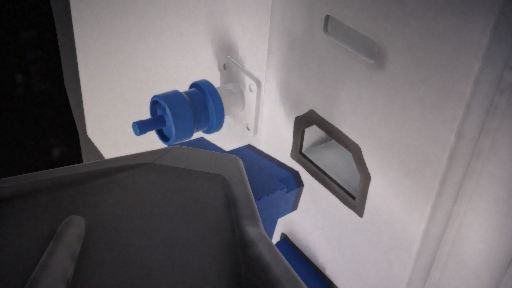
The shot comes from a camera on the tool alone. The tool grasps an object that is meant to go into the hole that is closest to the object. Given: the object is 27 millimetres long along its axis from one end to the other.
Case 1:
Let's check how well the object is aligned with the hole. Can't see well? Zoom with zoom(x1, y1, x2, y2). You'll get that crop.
zoom(210, 60, 410, 260)
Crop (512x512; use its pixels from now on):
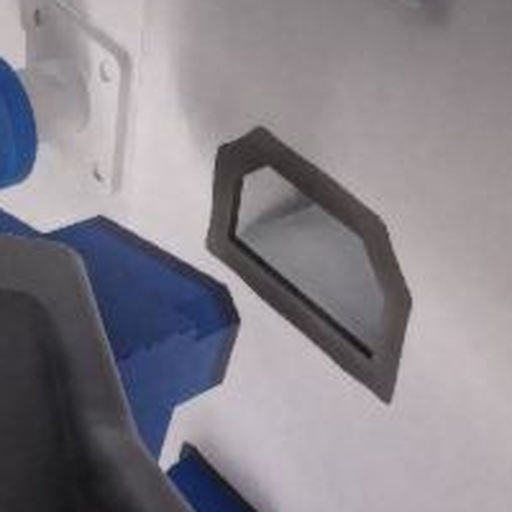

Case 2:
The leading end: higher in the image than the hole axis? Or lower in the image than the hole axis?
Higher

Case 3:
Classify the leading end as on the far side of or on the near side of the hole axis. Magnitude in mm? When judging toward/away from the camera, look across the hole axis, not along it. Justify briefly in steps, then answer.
Leading end at (151,291), hole at (304,250)
Gap along the axis ≈ 13.4 mm
Pushed straight in, it lands at (281,239)
Its miss has a component of 16.9 px to the far side
Scale that way ≈ 7.12 px/mm
Offset = 16.9 / 7.12 = 2.4 mm
=> Far side, 2.4 mm

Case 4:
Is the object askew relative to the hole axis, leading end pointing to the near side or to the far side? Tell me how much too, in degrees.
Far side, 20 degrees
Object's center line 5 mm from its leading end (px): (111,307)
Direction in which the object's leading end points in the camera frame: [0.62, -0.21, 0.76]
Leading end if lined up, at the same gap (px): (172,303)
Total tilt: 20 degrees
